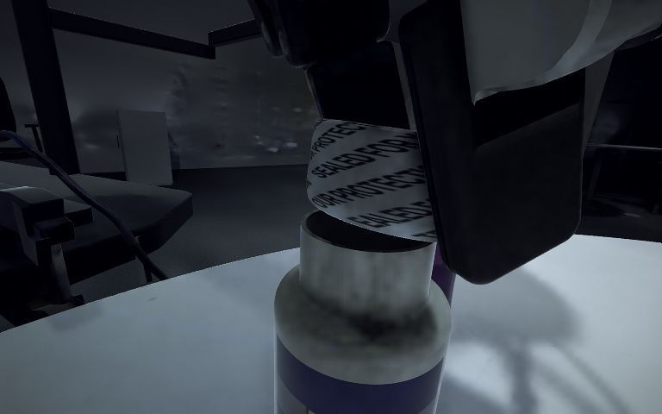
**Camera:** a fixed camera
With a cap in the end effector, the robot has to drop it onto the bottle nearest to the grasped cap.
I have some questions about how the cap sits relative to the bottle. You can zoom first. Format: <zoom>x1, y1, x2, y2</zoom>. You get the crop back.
<zoom>270, 84, 600, 414</zoom>
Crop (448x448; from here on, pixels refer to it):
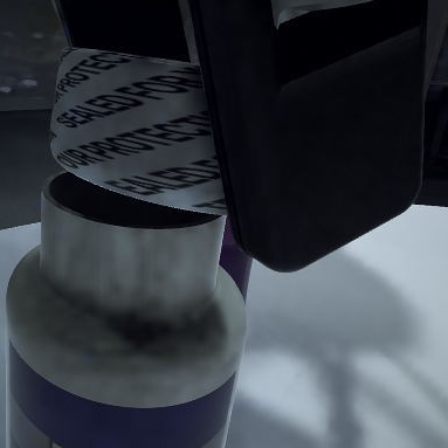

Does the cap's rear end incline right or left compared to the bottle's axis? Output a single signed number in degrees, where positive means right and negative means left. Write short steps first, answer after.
Bottom at (169, 169)
10 mm back along its center line: (182, 107)
If it were straight, that would be at (176, 107)
The difference has a component of 6.5 px right
At about 6.62 px/mm, that's 6.5 / 6.62 = 1.0 mm
Its rear end leans asin(1.0 / 10) = 6° that way, so its bottom points left
So: +6

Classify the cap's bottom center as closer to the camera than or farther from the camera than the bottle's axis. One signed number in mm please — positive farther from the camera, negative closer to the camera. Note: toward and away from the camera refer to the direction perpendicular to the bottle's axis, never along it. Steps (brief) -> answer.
Bottom at (169, 169), bottle at (132, 189)
Gap along the axis ≈ 6.5 mm
Pushed straight on, it lands at (165, 206)
Its miss has a component of 13.0 px closer to the camera
Scale that way ≈ 1.95 px/mm
Offset = 13.0 / 1.95 = 6.7 mm
So: -6.7

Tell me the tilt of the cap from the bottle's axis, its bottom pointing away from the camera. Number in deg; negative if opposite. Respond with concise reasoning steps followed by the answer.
If it were straight, the cap would be seen about 74° from end-on
It's seen about 77° from end-on
Its rear end leans 77 - 74 = 3° farther from the camera, so its bottom points closer to the camera
So: -3

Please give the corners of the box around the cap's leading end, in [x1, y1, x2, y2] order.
[50, 139, 302, 219]

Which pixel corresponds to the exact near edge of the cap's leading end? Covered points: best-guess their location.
(173, 209)

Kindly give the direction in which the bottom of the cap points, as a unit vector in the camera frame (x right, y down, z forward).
[-0.15, 0.95, 0.26]

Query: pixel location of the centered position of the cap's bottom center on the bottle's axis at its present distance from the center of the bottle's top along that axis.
(135, 156)
